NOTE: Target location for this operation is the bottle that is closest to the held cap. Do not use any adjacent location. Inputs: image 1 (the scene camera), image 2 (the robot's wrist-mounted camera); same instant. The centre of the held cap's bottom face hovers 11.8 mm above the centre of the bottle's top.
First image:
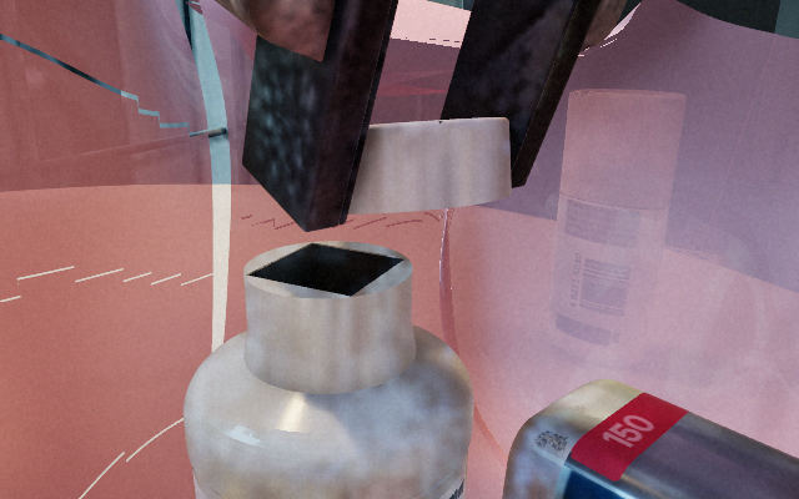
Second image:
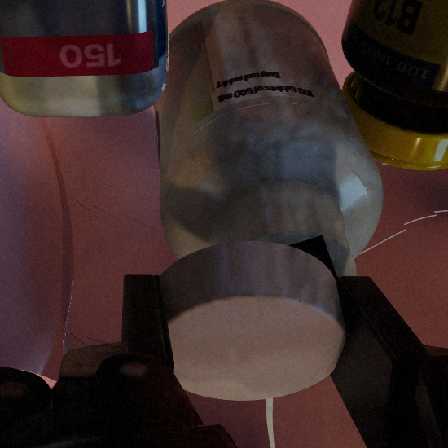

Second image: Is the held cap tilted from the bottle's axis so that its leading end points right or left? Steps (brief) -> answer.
Leading end at (242, 300)
10 mm back along its center line: (246, 340)
If it were straight, that would be at (248, 335)
The difference has a component of 3.4 px left
At about 5.03 px/mm, that's 3.4 / 5.03 = 0.7 mm
Its rear end leans asin(0.7 / 10) = 4° that way, so its leading end points right
Answer: right
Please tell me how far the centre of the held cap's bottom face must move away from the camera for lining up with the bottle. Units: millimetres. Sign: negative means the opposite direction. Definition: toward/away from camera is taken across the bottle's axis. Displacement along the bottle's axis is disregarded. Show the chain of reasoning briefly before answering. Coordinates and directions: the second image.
The second image: leading end at (242, 300), bottle at (287, 281)
The first image: leading end at (403, 199), bottle at (329, 266)
Let g be the gap along the axis, d the offset away from the second image's camera, and s the offset to the right in the second image
s ≈ -10.3 mm
In the second image it looks 1.8 mm out along the axis: 0.71 g + 0.7 d + 0.03 s = 1.8
In the first image it looks 13.5 mm across the axis (right is positive): -0.76 d - 0.65 s = 13.5
Solving: g = 11.8 mm, d = -9.0 mm
Answer: 9.0
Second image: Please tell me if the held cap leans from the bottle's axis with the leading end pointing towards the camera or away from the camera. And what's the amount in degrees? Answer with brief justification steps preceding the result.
Leading end at (242, 300)
10 mm back along its center line: (246, 340)
If it were straight, that would be at (248, 335)
The difference has a component of 4.7 px away from the camera
At about 3.35 px/mm, that's 4.7 / 3.35 = 1.4 mm
Its rear end leans asin(1.4 / 10) = 8° that way, so its leading end points towards the camera
Answer: towards, 8°
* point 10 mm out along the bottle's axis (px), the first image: (327, 212)
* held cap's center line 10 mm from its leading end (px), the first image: (399, 142)
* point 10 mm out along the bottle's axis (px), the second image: (295, 313)
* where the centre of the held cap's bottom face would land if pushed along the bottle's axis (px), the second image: (235, 262)
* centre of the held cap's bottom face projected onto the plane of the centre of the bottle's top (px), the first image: (402, 260)
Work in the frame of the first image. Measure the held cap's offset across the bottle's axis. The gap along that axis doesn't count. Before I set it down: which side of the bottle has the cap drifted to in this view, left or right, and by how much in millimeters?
Right, 13.4 millimeters
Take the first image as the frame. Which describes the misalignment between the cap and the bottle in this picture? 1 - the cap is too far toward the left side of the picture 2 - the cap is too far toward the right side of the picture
2
